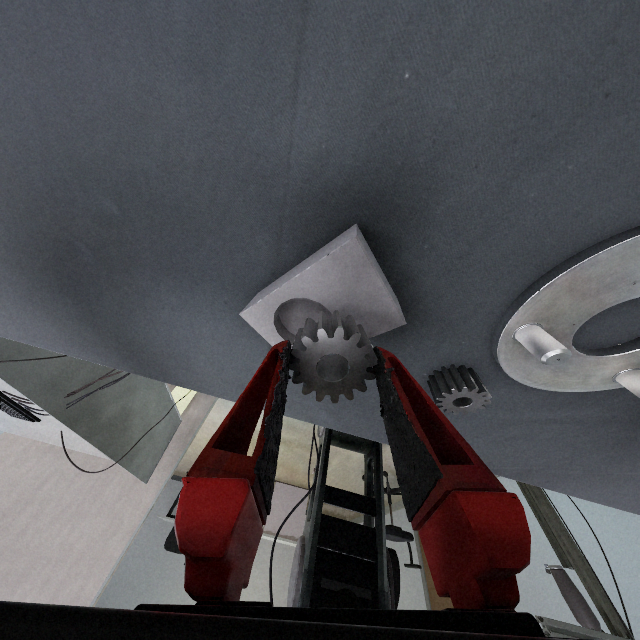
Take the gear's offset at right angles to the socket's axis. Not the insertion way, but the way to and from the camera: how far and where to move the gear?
6 mm farther from the camera

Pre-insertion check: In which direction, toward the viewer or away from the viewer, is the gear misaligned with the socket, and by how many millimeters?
Toward the viewer, 6 mm

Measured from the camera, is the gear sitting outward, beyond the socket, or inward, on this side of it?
Inward

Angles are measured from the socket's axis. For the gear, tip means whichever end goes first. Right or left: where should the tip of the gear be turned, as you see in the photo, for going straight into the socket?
right

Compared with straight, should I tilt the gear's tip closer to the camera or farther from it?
Closer to the camera.

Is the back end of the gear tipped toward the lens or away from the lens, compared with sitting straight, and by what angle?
Toward the lens, 17°

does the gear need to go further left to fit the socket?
yes

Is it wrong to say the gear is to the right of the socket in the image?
No
